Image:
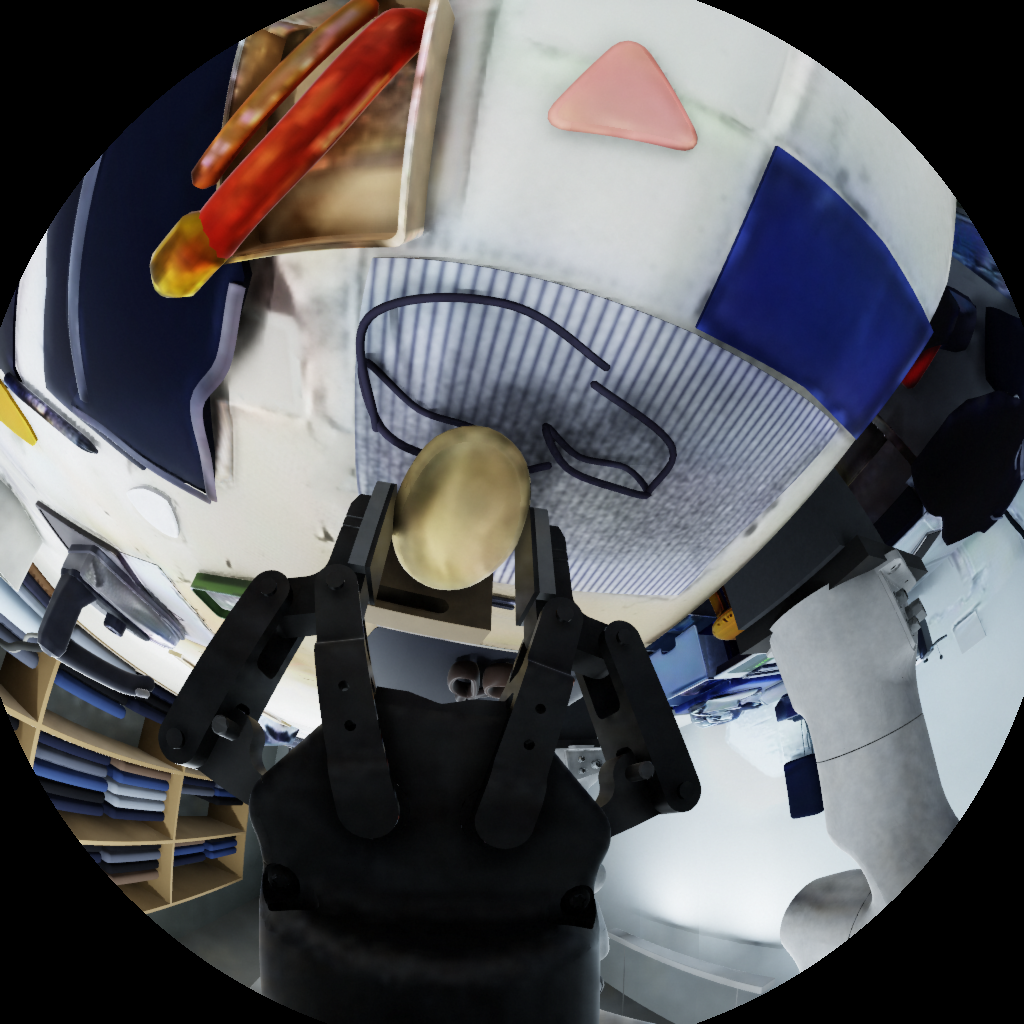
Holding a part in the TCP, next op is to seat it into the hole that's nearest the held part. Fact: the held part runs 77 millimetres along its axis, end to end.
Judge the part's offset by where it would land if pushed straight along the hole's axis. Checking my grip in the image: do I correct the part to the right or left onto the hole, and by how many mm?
Left, 10 mm

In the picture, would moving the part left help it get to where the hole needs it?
Yes

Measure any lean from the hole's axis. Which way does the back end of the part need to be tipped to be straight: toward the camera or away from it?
The back end needs to be tipped toward the camera.

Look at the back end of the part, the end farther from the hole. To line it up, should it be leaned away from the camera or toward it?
Toward it

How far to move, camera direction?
5 mm toward the camera.

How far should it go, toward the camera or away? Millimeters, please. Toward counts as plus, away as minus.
+5 mm

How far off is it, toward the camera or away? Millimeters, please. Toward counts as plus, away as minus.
-5 mm
